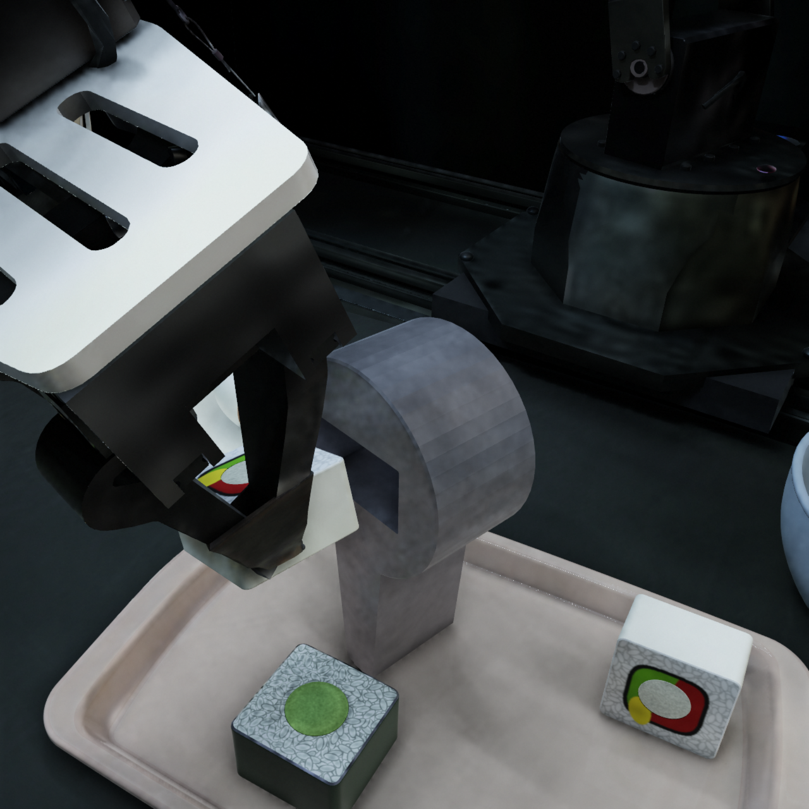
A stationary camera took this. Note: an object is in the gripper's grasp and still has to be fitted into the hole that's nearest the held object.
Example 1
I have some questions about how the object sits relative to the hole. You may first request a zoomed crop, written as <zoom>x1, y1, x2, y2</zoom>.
<zoom>230, 370, 430, 570</zoom>
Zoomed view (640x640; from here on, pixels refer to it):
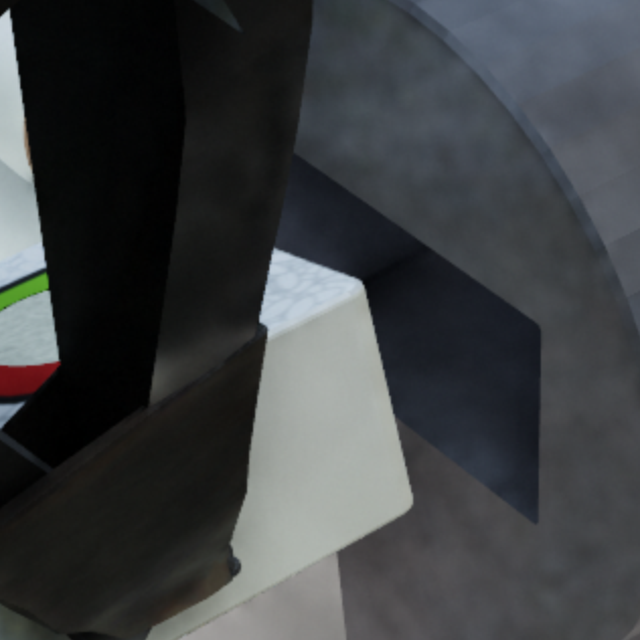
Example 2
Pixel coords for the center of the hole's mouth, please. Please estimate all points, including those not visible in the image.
x=398, y=325
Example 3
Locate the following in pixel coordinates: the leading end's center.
x=276, y=342
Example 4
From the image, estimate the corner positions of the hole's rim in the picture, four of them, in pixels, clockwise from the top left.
x=265, y=132, x=541, y=325, x=537, y=527, x=275, y=324
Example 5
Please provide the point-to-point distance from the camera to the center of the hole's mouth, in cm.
24.4 cm
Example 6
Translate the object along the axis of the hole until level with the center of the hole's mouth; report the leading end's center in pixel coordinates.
x=368, y=297
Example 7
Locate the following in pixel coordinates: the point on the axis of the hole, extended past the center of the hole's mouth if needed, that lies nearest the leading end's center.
x=306, y=371
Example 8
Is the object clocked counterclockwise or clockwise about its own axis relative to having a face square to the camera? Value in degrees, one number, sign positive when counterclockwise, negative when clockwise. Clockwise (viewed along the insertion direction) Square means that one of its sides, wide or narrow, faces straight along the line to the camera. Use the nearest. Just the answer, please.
-27
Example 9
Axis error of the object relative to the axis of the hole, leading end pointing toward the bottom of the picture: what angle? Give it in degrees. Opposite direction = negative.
0
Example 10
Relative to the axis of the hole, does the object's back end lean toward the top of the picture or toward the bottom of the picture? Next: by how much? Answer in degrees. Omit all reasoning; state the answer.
0 deg
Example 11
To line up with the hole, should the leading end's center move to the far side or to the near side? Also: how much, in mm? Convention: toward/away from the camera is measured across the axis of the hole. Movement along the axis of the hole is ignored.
2.7 mm to the near side
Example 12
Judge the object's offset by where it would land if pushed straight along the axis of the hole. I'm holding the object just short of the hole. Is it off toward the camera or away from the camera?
It's off away from the camera.
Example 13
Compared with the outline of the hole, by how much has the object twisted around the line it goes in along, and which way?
Anticlockwise, 16°.
